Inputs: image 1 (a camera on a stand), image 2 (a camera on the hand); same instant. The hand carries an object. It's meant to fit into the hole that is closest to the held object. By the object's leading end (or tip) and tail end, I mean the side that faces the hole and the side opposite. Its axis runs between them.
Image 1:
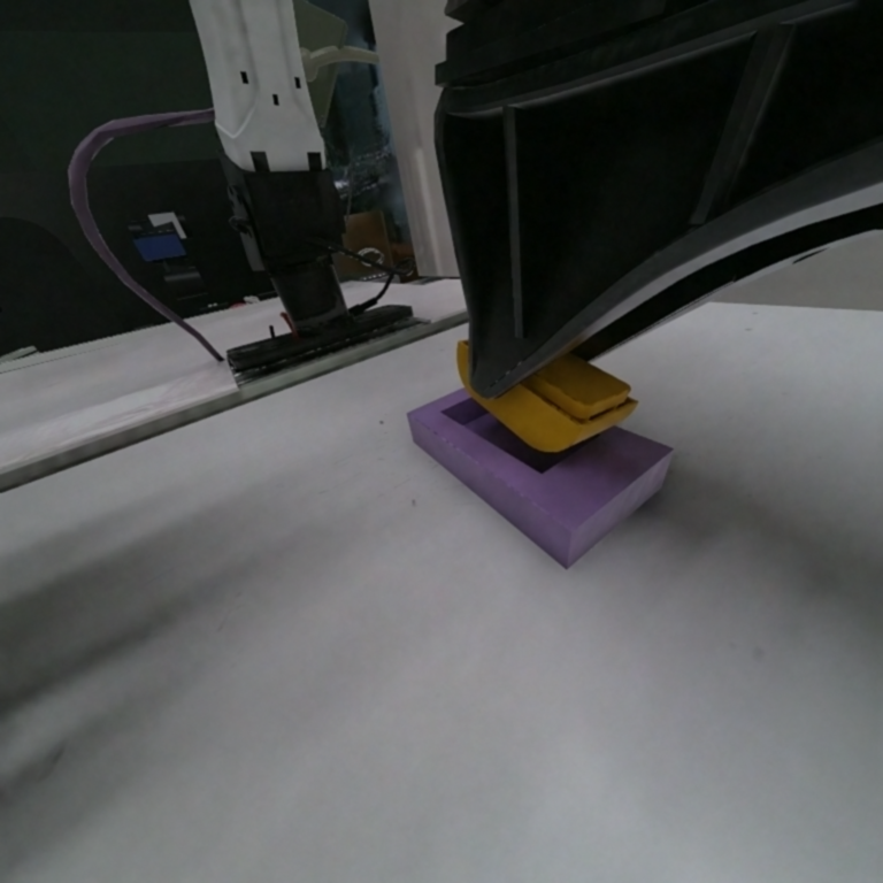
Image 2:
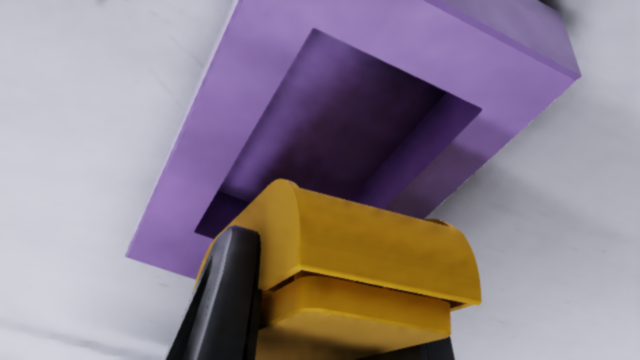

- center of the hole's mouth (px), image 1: [510, 421]
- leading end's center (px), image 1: [525, 409]
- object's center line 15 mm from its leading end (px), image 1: [536, 377]
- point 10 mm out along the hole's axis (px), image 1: [509, 401]
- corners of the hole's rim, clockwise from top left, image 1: [439, 411], [490, 388], [601, 434], [541, 474]
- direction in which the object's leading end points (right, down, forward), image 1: [-0.10, 0.75, 0.66]
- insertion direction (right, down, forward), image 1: [0.15, 0.81, 0.56]
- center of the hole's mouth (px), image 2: [316, 179]
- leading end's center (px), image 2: [312, 229]
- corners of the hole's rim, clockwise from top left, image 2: [313, 27], [483, 109], [319, 275], [193, 232]
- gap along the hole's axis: 7.5 mm
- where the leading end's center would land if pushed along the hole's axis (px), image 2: [316, 201]
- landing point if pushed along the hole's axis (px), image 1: [525, 424]

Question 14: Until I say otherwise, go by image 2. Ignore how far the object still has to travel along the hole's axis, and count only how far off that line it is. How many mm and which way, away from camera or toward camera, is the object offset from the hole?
7.0 mm away from the camera.

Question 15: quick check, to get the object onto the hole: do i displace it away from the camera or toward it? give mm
toward the camera, 7.0 mm

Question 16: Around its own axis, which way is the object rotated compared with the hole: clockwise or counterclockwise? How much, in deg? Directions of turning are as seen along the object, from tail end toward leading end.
clockwise, 1°

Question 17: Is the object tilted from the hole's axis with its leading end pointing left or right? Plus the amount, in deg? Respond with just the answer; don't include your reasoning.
left, 3°

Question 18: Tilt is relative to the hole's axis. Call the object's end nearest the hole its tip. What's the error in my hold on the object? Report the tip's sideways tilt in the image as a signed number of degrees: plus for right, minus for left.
-3°

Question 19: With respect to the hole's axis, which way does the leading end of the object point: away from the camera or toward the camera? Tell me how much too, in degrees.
toward, 16°

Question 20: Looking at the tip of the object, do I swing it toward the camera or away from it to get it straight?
Away

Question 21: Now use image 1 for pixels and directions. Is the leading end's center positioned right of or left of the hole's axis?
right

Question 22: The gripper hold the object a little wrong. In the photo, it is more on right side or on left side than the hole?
Right side
